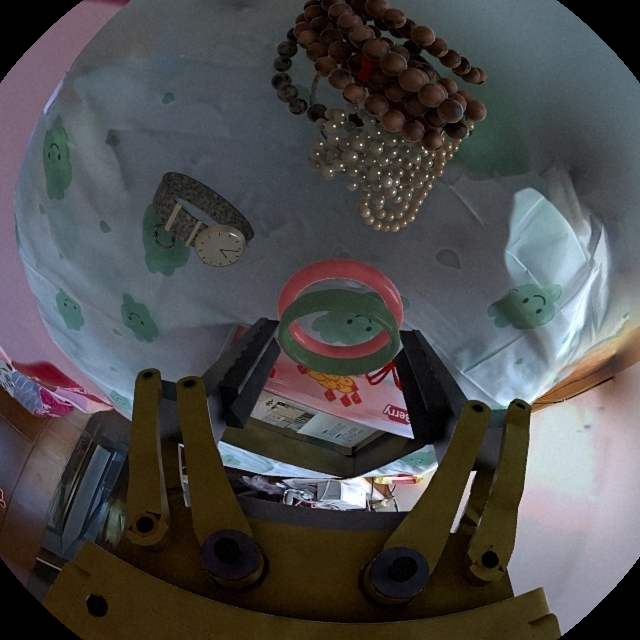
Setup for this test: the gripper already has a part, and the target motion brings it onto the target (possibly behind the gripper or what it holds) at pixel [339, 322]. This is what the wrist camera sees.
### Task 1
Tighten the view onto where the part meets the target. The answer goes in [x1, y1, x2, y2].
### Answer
[260, 130, 540, 410]
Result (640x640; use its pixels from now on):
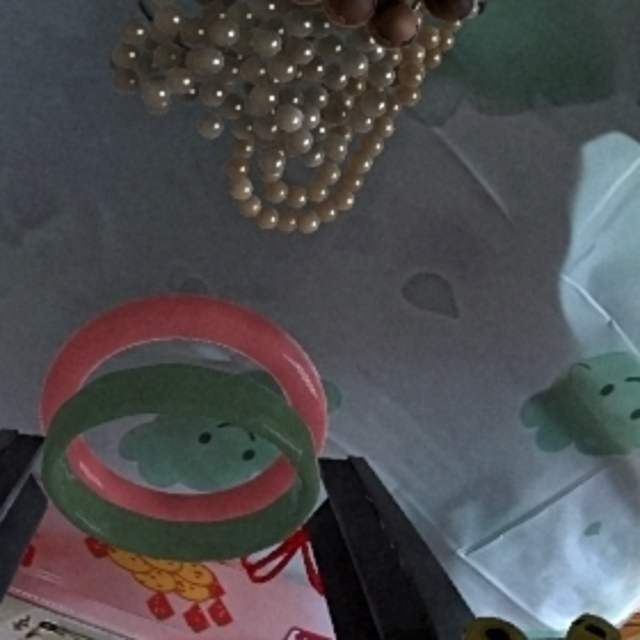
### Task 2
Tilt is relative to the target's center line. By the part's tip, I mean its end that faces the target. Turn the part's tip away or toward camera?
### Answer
away
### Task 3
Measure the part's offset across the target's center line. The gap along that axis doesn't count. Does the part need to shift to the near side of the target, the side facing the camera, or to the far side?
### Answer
far
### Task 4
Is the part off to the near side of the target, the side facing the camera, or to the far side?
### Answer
near
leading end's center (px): [181, 457]
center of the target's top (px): [181, 440]
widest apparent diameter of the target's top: 281 px
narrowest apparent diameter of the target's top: 214 px
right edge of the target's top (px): [321, 453]
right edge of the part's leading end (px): [313, 470]
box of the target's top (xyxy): [42, 317, 323, 531]
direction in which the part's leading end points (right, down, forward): [0.13, -0.77, 0.63]
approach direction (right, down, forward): [0.11, -0.65, 0.75]
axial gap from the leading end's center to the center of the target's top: 18 mm
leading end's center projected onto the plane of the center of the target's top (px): [185, 412]
